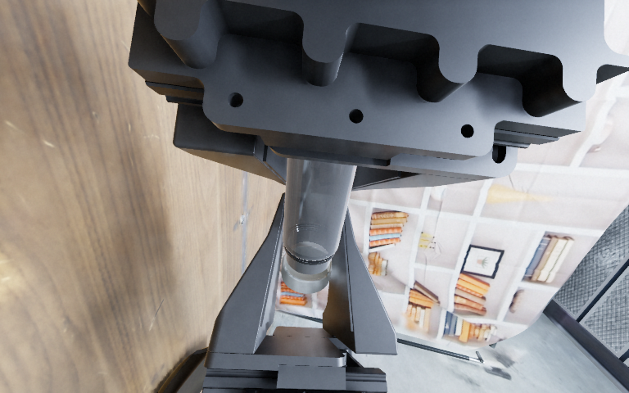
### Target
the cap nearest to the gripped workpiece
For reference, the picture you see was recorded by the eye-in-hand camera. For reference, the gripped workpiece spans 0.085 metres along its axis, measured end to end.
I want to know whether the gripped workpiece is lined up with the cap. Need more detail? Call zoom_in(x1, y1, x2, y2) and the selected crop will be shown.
zoom_in(210, 120, 400, 310)
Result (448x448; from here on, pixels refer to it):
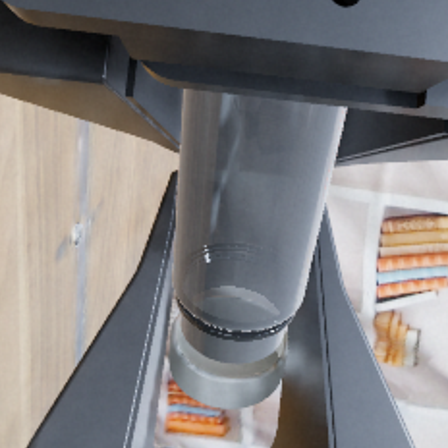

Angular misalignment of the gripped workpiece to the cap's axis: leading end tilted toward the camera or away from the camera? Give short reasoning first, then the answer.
If it were straight, the gripped workpiece would be seen about 49° from end-on
It's seen about 46° from end-on
Its rear end leans 49 - 46 = 3° toward the camera, so its leading end points away from the camera
Answer: Away

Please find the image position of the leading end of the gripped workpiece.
[232, 321]

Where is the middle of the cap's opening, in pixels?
[230, 333]

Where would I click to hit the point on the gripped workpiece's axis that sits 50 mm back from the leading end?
[254, 167]

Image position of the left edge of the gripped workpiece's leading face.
[181, 313]

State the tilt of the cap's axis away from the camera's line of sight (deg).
47 degrees

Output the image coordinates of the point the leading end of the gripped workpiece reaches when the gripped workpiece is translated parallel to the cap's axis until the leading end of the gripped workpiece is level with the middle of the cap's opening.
[230, 337]
